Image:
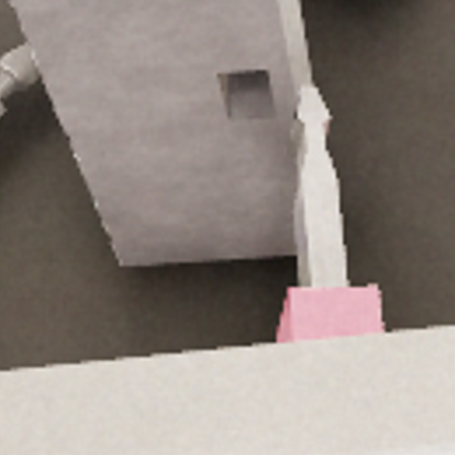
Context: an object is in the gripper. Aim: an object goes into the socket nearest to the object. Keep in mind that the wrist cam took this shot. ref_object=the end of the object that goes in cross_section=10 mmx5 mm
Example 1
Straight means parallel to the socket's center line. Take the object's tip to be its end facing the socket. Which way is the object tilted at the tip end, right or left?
Left

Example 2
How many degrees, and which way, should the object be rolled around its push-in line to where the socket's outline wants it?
13° counterclockwise.

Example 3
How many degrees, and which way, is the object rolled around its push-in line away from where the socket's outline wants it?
13° clockwise.

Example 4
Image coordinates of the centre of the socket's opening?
(247, 95)

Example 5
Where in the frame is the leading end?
(305, 98)

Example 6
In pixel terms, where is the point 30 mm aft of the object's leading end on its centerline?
(322, 278)

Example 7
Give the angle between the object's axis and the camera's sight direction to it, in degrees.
56°

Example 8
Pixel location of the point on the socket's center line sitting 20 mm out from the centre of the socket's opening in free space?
(247, 212)

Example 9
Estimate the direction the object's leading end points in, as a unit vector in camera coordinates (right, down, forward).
[-0.08, -0.86, 0.50]

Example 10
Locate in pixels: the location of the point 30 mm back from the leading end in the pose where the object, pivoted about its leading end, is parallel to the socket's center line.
(309, 277)

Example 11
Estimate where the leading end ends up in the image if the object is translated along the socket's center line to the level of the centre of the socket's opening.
(305, 94)

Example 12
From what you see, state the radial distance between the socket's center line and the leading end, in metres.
0.009 m
